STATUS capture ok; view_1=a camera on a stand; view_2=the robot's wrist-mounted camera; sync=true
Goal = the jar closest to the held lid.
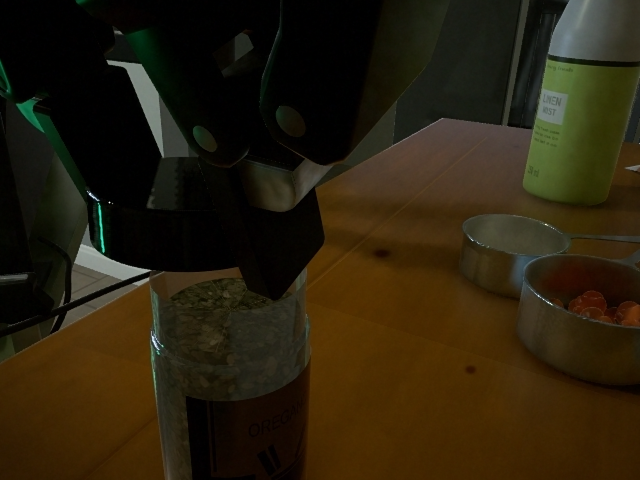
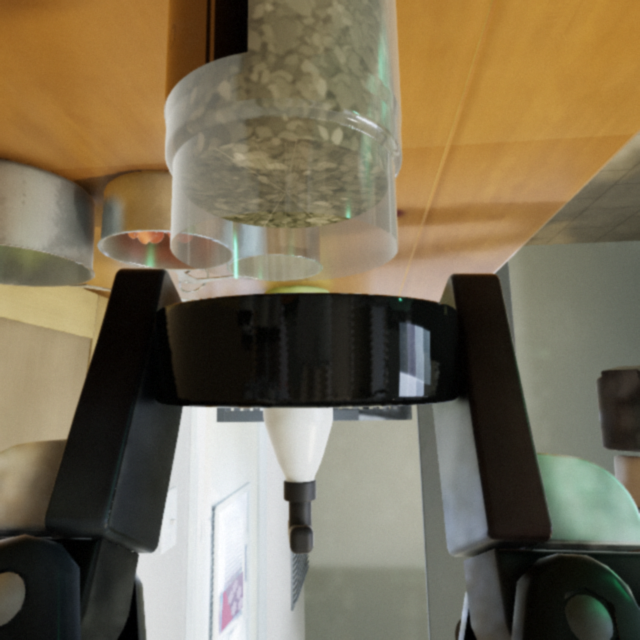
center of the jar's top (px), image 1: (231, 310)
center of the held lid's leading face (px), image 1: (192, 231)
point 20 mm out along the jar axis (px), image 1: (228, 241)
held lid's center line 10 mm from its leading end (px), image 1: (192, 191)
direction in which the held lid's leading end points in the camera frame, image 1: [-0.07, 0.92, 0.38]
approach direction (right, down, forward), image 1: [-0.03, 0.91, 0.41]
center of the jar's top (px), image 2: (285, 192)
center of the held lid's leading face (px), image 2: (307, 316)
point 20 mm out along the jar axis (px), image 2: (286, 300)
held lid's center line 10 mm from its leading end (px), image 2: (308, 381)
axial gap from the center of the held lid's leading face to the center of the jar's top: 24.4 mm
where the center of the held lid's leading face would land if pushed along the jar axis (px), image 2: (305, 171)
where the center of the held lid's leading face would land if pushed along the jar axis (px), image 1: (198, 319)
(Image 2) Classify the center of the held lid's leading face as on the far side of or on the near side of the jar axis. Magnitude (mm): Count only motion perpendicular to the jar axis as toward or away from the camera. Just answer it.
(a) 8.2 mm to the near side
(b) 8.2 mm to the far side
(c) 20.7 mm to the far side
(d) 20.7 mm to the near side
a
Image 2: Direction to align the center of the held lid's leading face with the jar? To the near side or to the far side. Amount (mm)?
far side, 8.2 mm
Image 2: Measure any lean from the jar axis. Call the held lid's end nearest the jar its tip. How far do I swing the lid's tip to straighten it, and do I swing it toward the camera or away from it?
3°, away from the camera
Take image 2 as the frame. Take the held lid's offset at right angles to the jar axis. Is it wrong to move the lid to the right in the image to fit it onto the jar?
Yes
